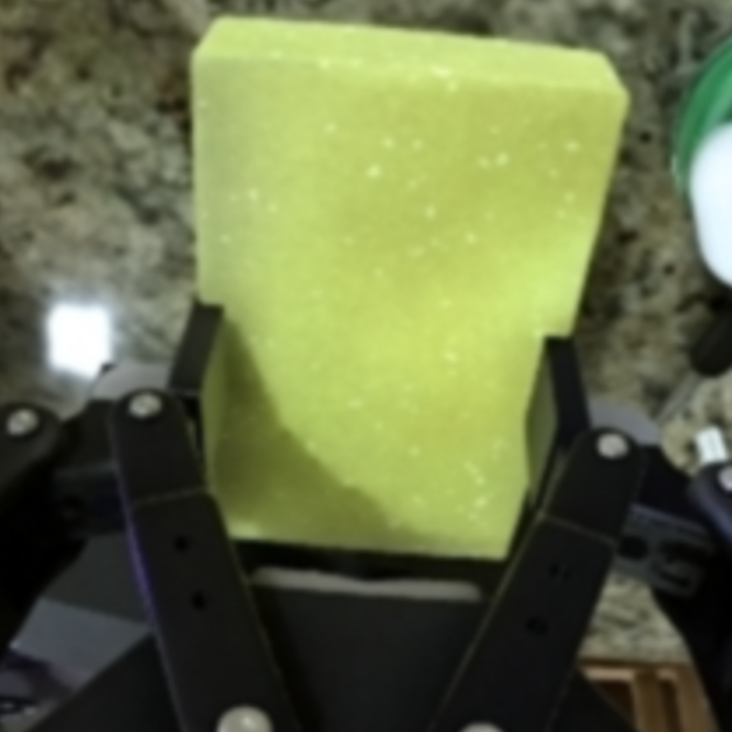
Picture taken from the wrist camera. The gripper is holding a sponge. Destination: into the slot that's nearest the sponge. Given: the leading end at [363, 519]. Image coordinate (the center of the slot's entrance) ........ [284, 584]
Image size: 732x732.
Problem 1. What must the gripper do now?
Swing the sponge's rear end 9.3 degrees to the right and 2.2 degrees away from the viewer, pivoting on its leading end. Shift the sponge 14 mm to the left. Then push it straight in.
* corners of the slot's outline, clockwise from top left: [162, 520], [415, 573], [413, 647], [142, 592]
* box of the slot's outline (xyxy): [142, 520, 415, 647]
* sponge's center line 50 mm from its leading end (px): [380, 357]
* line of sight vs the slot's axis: 36.0 degrees
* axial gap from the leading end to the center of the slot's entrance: 37 mm
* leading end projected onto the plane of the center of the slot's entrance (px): [331, 604]
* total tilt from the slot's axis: 9.6 degrees
